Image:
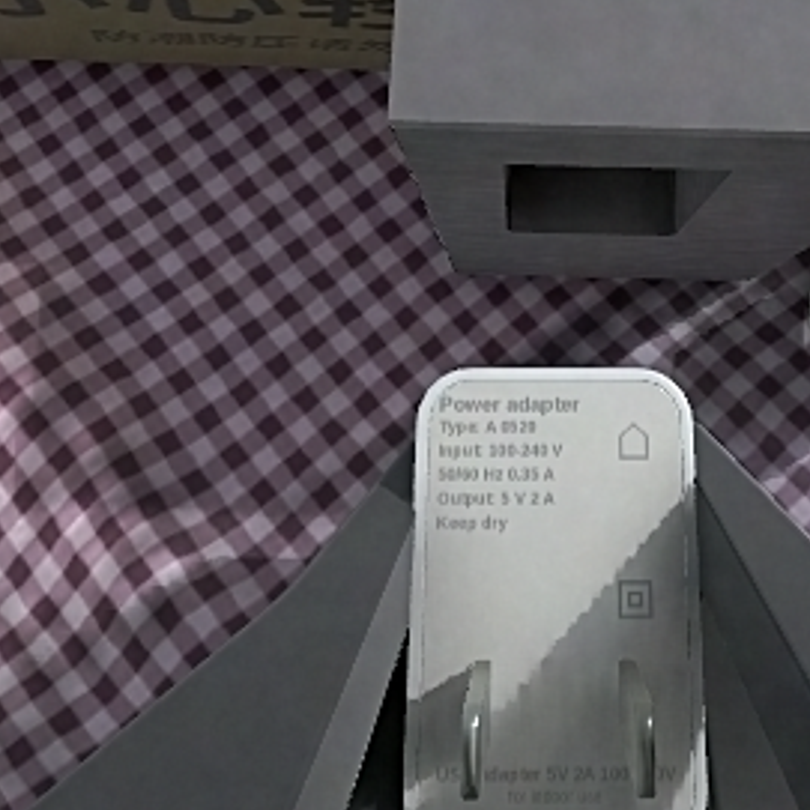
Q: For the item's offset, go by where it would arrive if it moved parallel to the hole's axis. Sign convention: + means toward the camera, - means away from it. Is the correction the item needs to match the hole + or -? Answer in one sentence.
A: The correction is -.

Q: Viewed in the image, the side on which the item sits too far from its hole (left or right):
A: Left
